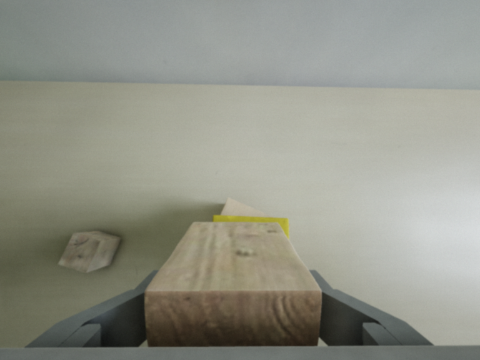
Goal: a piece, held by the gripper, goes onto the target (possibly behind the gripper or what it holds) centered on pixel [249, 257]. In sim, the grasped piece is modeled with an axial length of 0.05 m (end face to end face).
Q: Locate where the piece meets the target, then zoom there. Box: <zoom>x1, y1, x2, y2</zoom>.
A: <zoom>130, 120, 370, 360</zoom>
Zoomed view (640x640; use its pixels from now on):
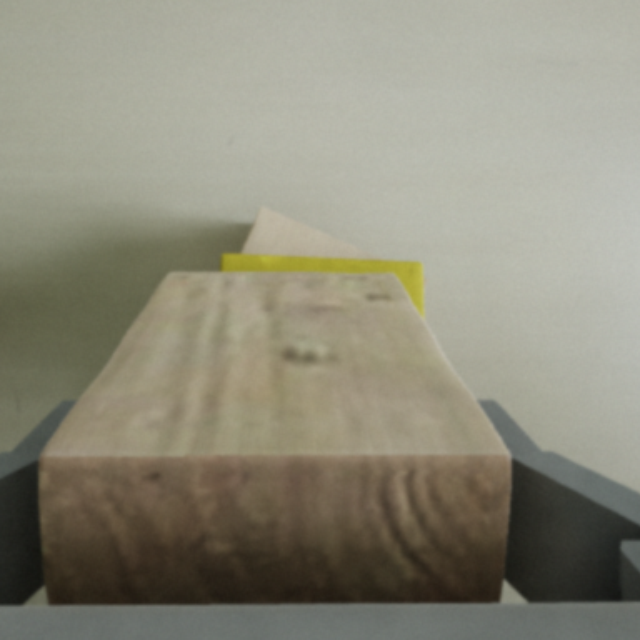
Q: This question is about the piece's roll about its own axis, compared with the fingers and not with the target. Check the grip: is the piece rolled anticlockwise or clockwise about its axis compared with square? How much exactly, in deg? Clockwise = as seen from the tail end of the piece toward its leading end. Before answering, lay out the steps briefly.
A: Across its leading end, its midline runs from (171, 375) to (390, 376)
Square in the fingers, that would run from (171, 376) to (390, 375)
So it's rolled about 0°
Answer: 0°
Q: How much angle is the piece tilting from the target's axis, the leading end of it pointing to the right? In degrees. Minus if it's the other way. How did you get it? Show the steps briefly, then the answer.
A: Leading end at (281, 375)
30 mm back along its center line: (278, 495)
If it were straight, that would be at (281, 422)
The difference has a component of 1.8 px to the left
At about 6.34 px/mm, that's 1.8 / 6.34 = 0.3 mm
Its tail end leans asin(0.3 / 30) = 1° that way, so its leading end points to the right
Answer: 1
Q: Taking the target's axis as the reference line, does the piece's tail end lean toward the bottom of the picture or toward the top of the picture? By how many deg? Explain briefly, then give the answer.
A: Leading end at (281, 375)
30 mm back along its center line: (278, 495)
If it were straight, that would be at (281, 422)
The difference has a component of 77.9 px toward the bottom of the picture
At about 7.22 px/mm, that's 77.9 / 7.22 = 10.8 mm
Its tail end leans asin(10.8 / 30) = 21° that way, so its leading end points toward the top of the picture
Answer: 21° down
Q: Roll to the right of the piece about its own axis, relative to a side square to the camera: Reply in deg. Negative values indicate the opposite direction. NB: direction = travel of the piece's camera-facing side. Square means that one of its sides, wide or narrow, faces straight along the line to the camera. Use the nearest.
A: -1
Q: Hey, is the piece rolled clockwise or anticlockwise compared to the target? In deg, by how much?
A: 2° anticlockwise
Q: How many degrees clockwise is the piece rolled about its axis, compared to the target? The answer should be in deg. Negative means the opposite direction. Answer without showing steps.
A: -2
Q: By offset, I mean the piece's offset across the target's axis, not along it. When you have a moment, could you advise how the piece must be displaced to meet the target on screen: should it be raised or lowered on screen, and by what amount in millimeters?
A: Lowered, 2.8 mm
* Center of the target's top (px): (319, 367)
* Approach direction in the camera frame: [-0.03, 0.24, 0.97]
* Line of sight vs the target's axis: 13°
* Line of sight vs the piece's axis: 34°
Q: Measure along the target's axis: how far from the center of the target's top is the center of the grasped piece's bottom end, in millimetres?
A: Can't tell exactly when looking along the axis: probably 17 to 31 mm. A side view would settle it.
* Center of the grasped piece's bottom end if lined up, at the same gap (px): (328, 389)
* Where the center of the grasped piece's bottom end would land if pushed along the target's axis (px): (281, 356)
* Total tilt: 21°
